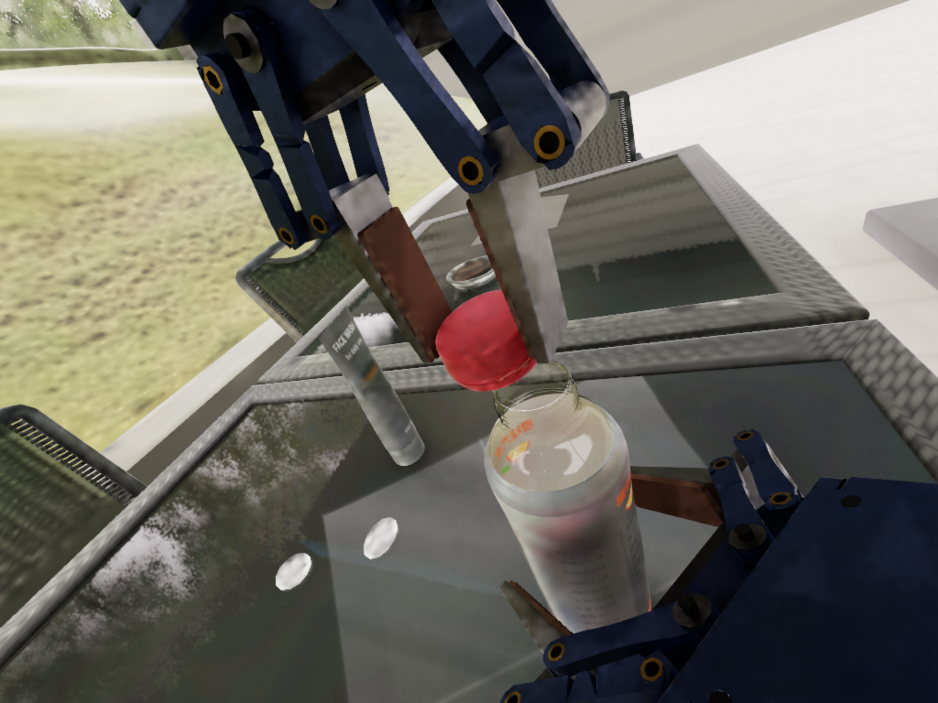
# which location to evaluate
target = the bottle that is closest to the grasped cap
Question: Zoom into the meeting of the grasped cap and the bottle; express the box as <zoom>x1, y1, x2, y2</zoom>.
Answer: <zoom>420, 290, 610, 480</zoom>
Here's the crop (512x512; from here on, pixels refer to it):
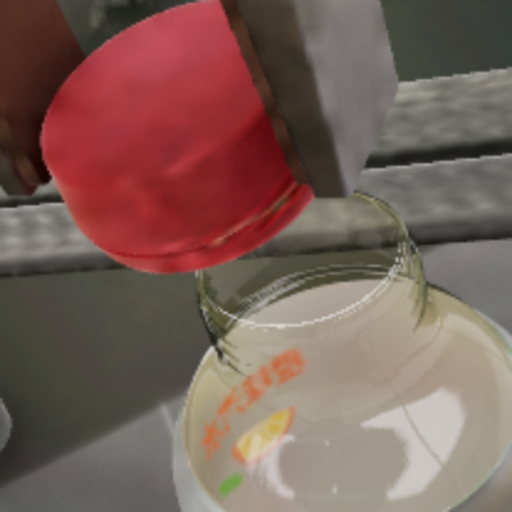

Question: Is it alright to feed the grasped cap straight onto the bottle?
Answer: No. Swing the grasped cap's back end 7.5 degrees right and 5.9 degrees to the far side, pivoting on its lower end. Shift the grasped cap 8.0 mm right and 9.9 mm to the near side. Then guide it straight on.

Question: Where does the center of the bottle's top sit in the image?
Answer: (299, 254)

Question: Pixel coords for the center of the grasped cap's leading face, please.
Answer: (212, 176)

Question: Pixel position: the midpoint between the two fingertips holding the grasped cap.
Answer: (188, 140)

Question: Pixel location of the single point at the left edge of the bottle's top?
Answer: (195, 287)

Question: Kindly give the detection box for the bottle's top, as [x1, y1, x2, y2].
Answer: [196, 188, 409, 331]

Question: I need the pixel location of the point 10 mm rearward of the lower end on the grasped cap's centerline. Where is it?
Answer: (183, 125)

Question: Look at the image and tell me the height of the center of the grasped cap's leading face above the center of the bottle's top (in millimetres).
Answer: 10.2

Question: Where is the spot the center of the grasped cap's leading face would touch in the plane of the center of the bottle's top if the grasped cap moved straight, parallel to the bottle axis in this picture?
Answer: (231, 231)

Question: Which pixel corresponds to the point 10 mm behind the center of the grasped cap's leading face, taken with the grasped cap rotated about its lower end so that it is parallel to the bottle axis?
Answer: (191, 118)
